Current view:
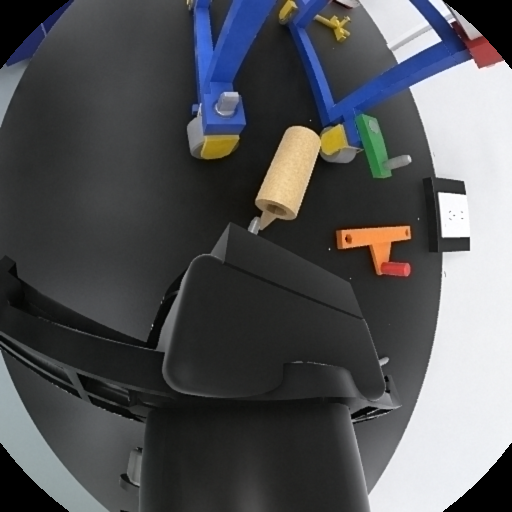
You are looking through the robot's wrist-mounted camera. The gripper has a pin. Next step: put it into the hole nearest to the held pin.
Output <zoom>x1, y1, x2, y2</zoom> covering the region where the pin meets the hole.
<zoom>220, 170, 320, 270</zoom>
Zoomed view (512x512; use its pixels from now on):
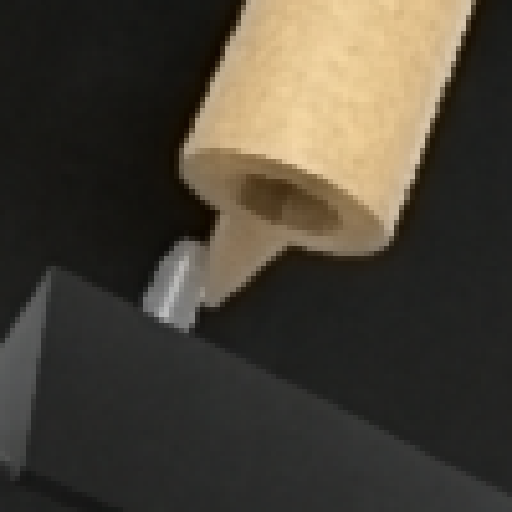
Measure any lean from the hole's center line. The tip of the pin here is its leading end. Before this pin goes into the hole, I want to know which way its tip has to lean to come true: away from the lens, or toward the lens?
Toward the lens
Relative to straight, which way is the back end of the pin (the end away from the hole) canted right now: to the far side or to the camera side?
Camera side
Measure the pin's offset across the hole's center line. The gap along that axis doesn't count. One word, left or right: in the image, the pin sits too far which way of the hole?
left
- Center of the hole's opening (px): [283, 204]
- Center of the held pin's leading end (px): [194, 245]
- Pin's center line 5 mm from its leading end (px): [180, 282]
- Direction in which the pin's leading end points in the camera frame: [0.35, -0.92, 0.19]
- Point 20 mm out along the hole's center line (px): [224, 353]
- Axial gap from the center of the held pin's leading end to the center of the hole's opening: 9 mm
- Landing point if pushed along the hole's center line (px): [221, 180]
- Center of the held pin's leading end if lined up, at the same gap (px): [257, 270]
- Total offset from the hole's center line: 8 mm
